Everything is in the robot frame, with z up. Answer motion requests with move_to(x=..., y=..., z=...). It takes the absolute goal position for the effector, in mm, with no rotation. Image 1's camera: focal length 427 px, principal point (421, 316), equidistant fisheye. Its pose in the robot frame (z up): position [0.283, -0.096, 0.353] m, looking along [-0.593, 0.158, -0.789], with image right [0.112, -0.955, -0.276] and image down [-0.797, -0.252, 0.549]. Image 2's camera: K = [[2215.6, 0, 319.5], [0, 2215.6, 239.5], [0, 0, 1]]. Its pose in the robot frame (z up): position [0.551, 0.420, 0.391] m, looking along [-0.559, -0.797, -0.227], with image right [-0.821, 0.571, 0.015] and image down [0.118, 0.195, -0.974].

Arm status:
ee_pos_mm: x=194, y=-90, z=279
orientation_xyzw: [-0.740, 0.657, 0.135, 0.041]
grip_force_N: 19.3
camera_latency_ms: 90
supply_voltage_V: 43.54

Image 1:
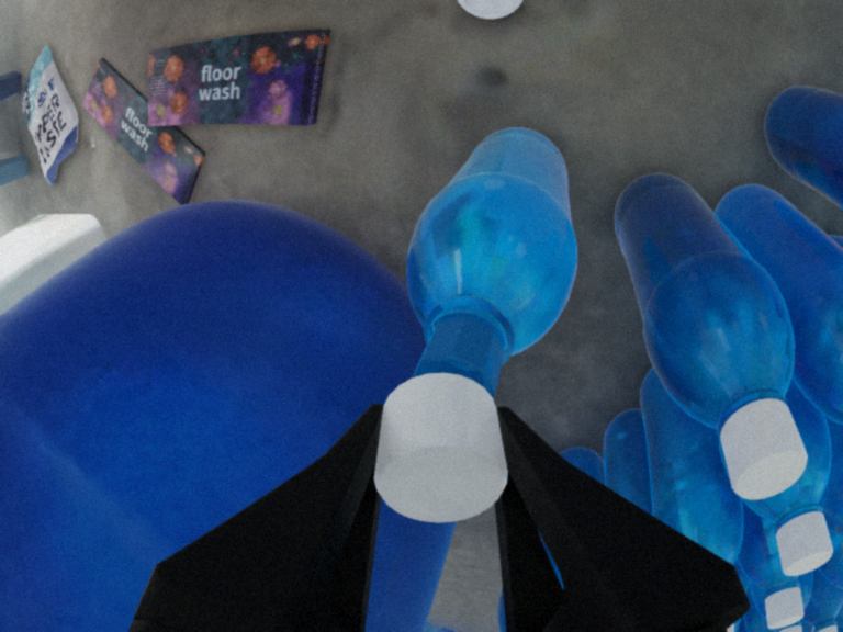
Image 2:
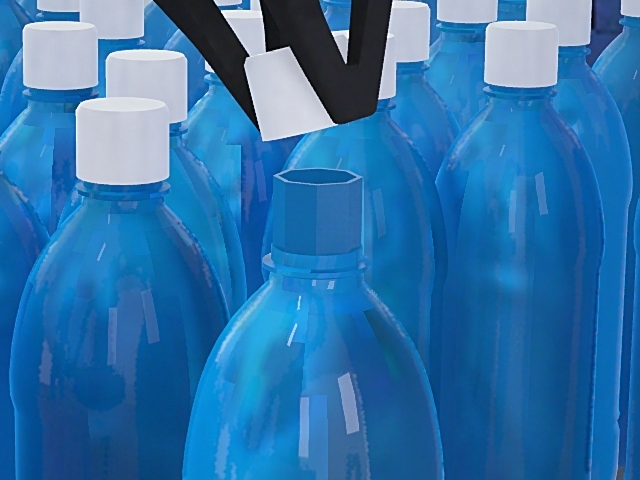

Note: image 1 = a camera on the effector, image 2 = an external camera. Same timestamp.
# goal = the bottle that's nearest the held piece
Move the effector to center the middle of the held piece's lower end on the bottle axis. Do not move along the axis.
move_to(x=192, y=-90, z=279)
